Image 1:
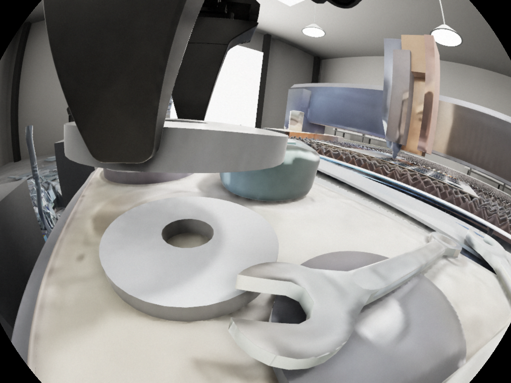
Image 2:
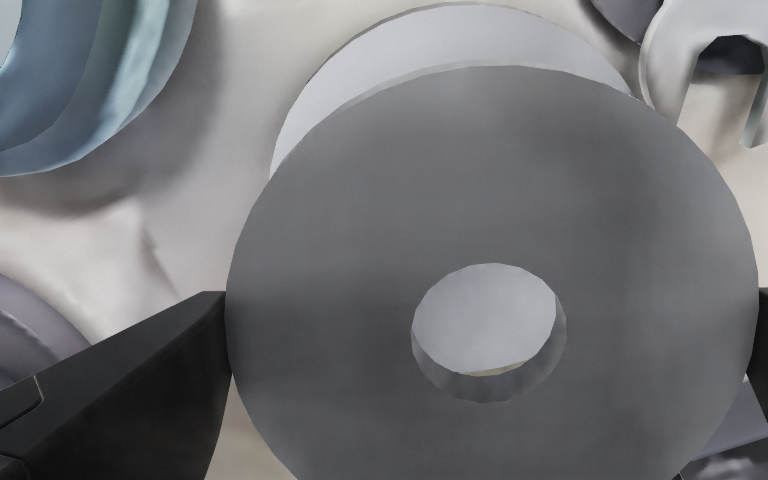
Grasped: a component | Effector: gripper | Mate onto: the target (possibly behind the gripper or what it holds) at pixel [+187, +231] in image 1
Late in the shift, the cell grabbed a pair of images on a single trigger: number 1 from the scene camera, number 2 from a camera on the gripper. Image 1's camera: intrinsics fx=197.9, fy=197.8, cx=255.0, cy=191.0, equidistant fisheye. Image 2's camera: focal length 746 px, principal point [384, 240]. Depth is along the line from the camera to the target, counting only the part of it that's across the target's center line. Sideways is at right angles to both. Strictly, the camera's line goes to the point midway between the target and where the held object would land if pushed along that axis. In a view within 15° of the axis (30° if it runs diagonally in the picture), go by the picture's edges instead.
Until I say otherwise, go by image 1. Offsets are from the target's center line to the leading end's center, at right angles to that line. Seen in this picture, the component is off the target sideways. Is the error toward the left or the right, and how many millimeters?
Toward the left, 3.8 mm
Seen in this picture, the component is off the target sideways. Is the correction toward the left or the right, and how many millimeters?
Toward the right, 3.8 mm
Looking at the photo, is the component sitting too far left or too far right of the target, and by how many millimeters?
Too far left, 3.8 mm
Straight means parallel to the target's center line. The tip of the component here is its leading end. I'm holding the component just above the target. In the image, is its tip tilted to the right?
No
